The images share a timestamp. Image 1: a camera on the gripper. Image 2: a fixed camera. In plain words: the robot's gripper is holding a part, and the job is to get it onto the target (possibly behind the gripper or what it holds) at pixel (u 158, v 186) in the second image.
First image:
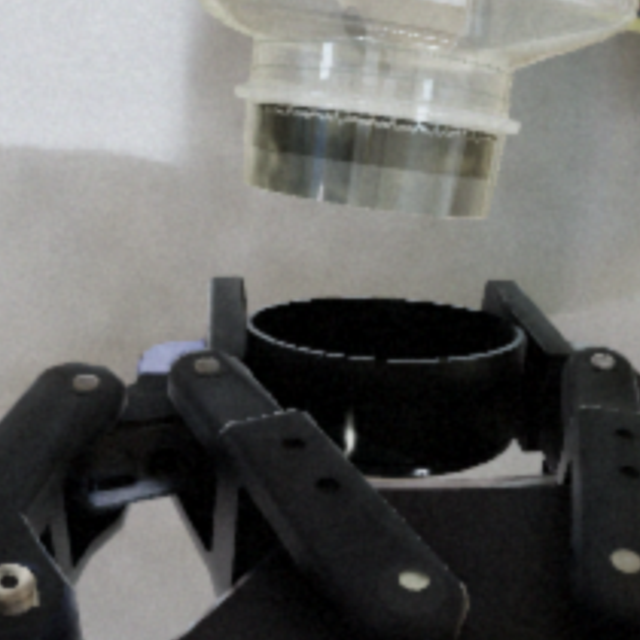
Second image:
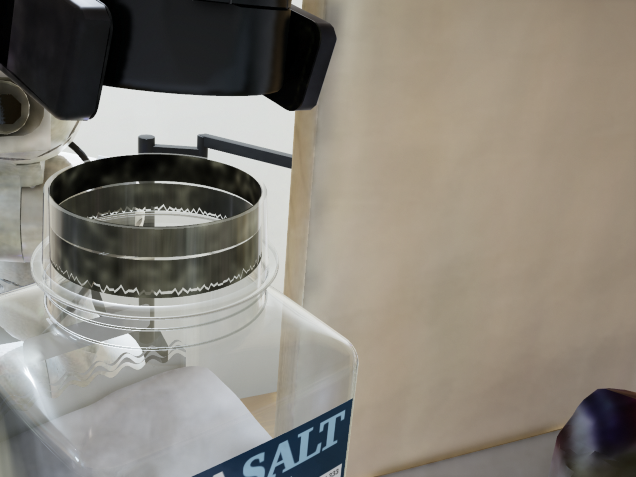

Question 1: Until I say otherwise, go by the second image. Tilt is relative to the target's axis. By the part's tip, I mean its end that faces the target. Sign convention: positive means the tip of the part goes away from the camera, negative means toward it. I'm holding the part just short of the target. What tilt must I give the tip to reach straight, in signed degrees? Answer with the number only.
5
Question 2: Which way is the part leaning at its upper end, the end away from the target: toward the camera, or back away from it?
Back away from it
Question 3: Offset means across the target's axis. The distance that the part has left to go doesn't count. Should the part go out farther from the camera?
No
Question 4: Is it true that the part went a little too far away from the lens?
Yes
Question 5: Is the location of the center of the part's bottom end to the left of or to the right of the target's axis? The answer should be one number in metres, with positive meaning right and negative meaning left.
0.0005
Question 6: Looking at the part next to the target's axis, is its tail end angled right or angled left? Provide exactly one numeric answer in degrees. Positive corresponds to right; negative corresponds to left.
3
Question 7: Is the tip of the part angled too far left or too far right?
Too far left
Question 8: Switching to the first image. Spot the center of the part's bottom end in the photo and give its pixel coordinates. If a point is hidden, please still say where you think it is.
(384, 323)
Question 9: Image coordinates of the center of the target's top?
(365, 197)
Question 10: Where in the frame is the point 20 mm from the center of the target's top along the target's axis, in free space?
(350, 297)
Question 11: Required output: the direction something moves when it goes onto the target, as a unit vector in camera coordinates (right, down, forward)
[0.11, -0.98, -0.13]
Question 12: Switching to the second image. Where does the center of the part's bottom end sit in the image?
(160, 74)
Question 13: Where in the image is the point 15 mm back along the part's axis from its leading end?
(164, 4)
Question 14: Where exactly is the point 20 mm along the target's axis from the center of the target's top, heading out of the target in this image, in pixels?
(158, 97)
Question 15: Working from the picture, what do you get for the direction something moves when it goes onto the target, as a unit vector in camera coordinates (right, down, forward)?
[-0.08, 0.91, 0.40]
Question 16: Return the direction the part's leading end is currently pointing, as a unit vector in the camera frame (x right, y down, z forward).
[-0.12, 0.95, 0.30]
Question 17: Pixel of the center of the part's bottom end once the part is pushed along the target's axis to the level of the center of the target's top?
(160, 171)
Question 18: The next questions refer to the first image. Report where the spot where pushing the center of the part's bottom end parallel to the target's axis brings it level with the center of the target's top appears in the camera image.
(403, 205)
